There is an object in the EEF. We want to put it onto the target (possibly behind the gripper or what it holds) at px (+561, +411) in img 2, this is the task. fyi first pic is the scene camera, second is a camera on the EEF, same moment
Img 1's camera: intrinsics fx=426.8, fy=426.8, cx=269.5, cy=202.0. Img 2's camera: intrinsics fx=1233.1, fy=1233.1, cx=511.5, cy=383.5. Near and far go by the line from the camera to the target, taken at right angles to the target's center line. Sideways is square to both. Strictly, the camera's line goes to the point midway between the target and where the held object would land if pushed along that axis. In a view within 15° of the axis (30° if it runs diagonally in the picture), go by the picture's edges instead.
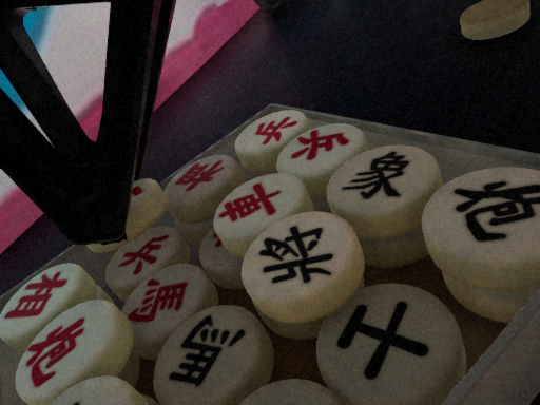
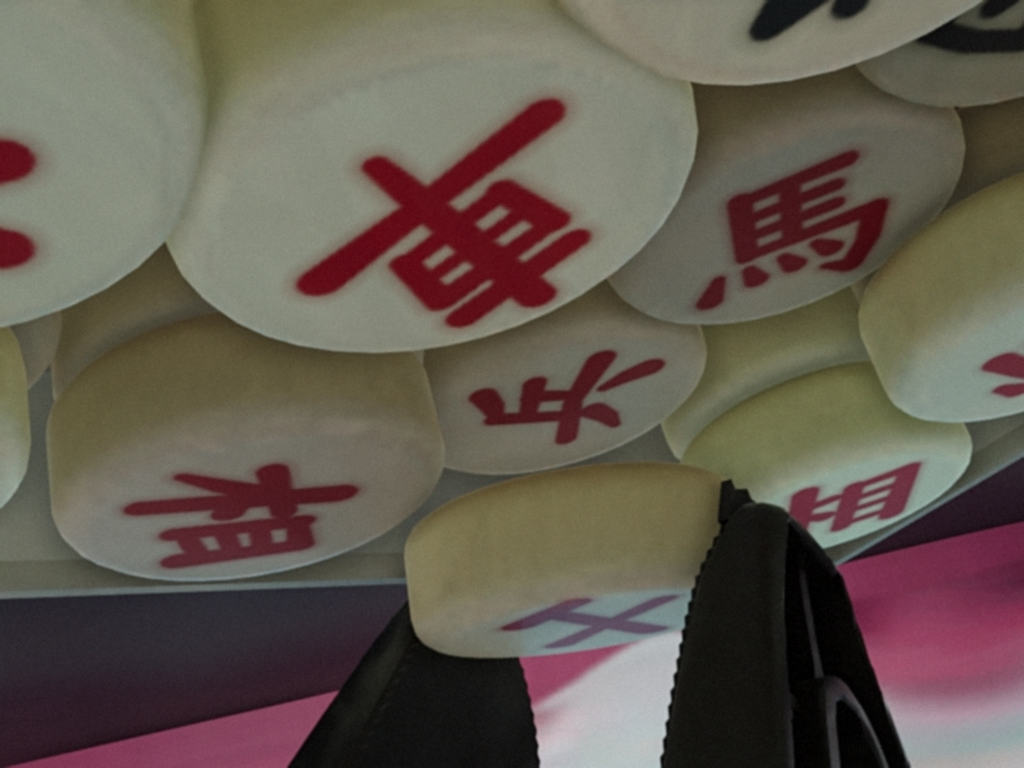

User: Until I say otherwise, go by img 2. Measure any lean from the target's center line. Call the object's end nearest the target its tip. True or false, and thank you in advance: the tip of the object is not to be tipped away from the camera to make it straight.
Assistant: False
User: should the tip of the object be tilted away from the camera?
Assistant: yes
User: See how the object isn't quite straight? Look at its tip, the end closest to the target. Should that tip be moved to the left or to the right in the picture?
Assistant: Left
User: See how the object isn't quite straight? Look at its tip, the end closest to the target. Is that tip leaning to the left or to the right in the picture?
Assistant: Right
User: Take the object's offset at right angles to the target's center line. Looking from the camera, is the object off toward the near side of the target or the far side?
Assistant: Near side
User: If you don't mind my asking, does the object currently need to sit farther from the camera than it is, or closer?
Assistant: farther
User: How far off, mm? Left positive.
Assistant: 1.5 mm
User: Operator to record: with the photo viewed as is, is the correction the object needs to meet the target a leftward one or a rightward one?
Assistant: Rightward
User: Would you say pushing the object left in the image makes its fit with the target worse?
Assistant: Yes
